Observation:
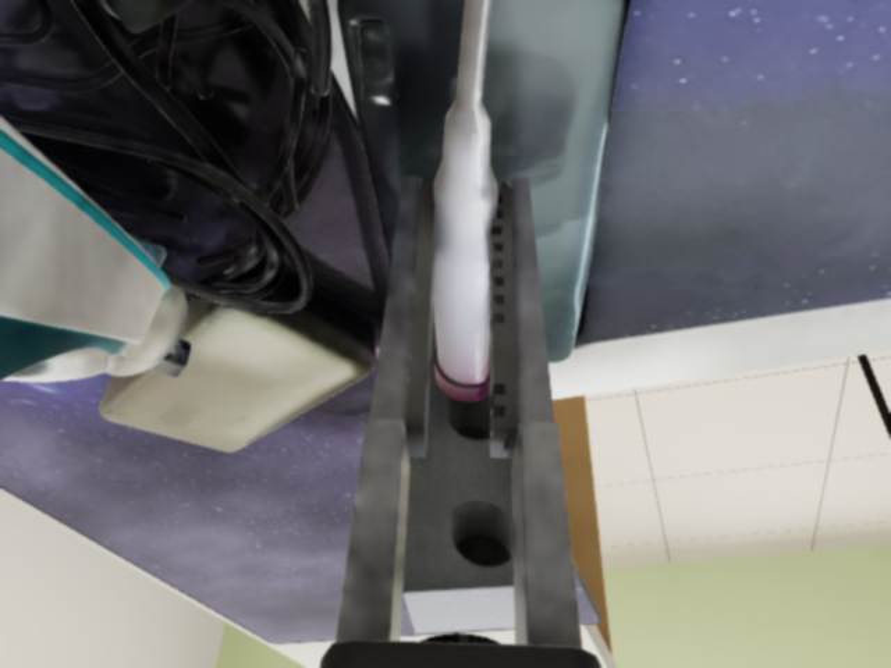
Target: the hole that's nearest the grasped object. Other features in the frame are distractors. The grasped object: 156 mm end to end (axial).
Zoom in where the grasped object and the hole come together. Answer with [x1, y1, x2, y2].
[290, 200, 600, 510]
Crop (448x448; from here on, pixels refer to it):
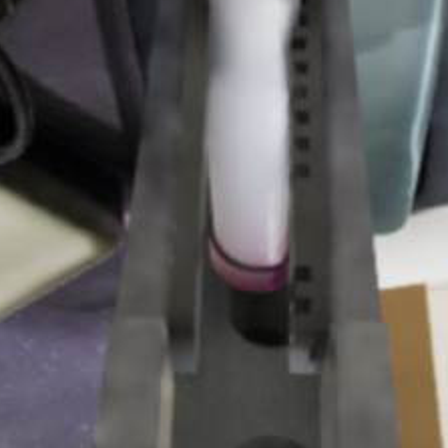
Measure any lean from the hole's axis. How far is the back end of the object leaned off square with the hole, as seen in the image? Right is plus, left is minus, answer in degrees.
3.7°
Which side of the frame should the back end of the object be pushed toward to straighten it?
Left
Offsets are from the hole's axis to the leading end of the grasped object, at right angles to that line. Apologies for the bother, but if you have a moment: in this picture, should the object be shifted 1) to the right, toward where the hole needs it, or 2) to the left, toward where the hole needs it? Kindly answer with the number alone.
1
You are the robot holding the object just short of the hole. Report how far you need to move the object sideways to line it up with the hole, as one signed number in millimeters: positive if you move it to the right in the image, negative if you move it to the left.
+2.2 mm
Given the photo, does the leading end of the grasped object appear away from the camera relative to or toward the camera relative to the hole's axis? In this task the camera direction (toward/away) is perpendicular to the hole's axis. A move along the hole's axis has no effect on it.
Away
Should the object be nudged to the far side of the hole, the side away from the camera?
No
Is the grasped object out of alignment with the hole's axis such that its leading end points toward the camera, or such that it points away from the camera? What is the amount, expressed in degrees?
Toward, 0.9 degrees
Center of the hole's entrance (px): (265, 308)
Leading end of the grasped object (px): (250, 258)
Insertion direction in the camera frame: [0.06, 0.62, 0.78]
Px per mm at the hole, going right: 5.3
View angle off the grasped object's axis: 35.8 degrees
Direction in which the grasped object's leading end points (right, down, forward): [0.00, 0.63, 0.77]
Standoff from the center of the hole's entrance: 14.2 mm
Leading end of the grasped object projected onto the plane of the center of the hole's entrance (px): (253, 300)
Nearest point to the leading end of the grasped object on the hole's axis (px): (263, 265)
